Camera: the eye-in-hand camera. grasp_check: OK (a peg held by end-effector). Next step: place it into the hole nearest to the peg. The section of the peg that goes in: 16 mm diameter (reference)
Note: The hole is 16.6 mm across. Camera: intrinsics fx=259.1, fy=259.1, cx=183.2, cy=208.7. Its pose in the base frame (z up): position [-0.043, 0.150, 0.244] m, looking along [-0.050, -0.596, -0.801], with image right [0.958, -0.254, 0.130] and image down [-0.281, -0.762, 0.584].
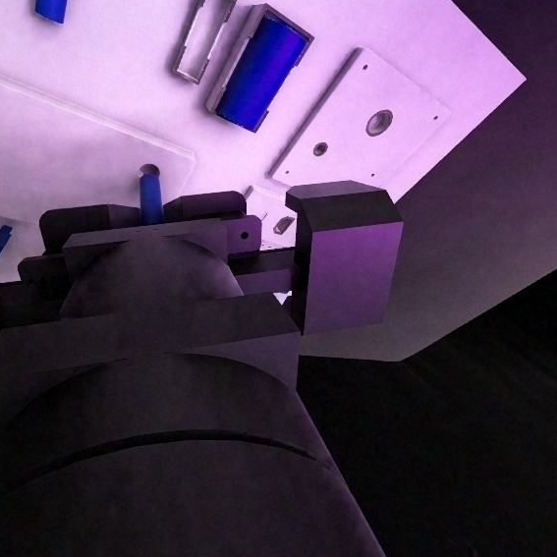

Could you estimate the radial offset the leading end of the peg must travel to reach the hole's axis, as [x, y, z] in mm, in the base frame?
[0.8, 2.4, 0.0]
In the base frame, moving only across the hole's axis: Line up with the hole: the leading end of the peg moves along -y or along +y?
+y
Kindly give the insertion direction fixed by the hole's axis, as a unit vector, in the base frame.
[0.00, 0.00, -1.00]
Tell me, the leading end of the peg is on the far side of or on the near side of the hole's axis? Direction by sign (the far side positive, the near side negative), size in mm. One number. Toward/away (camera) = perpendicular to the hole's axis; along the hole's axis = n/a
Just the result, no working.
3
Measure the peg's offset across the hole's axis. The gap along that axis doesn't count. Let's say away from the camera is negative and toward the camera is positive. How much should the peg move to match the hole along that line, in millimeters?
+3 mm
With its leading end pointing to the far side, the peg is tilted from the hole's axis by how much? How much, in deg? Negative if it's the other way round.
-12.0
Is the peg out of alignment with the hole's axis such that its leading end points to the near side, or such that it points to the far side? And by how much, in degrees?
Near side, 12.0°
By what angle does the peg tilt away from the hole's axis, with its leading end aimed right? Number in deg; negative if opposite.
-1.1
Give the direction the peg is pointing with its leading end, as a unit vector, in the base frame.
[0.04, 0.20, -0.98]
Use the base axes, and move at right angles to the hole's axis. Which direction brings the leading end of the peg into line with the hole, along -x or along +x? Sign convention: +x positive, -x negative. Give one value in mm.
1
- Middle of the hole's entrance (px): (149, 173)
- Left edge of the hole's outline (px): (138, 173)
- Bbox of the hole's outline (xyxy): [138, 163, 159, 182]
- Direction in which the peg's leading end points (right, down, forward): [-0.14, -0.74, 0.66]
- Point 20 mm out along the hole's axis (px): (149, 186)
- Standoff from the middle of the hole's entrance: 8 mm
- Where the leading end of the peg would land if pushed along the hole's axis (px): (149, 176)
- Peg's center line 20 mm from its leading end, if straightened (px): (150, 194)
